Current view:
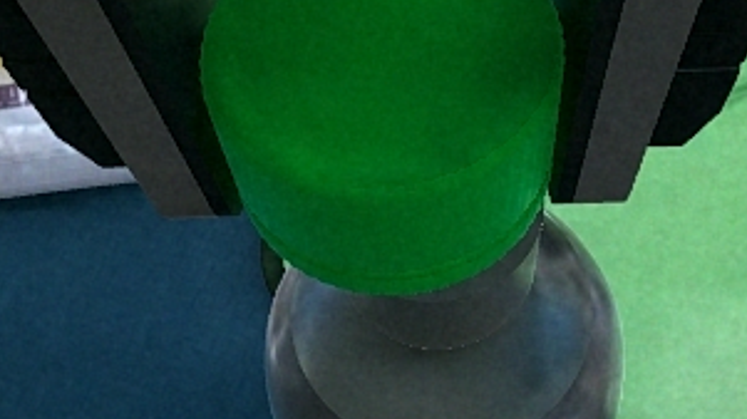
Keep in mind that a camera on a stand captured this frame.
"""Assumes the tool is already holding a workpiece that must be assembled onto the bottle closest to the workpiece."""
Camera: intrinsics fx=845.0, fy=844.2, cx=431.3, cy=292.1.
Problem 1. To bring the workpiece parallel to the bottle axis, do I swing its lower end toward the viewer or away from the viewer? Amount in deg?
away, 1°
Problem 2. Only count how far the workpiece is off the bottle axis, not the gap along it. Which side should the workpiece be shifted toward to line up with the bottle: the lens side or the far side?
the far side
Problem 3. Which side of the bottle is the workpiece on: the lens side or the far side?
the lens side
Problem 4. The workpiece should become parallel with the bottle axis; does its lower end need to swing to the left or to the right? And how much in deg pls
0°
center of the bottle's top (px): [433, 200]
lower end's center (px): [394, 158]
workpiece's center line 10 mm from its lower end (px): [386, 93]
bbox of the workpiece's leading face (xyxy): [239, 39, 550, 298]
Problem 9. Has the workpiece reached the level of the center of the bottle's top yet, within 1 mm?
no
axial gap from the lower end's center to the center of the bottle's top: 14.6 mm
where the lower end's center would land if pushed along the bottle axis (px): [404, 230]
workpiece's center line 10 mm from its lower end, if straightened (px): [386, 95]
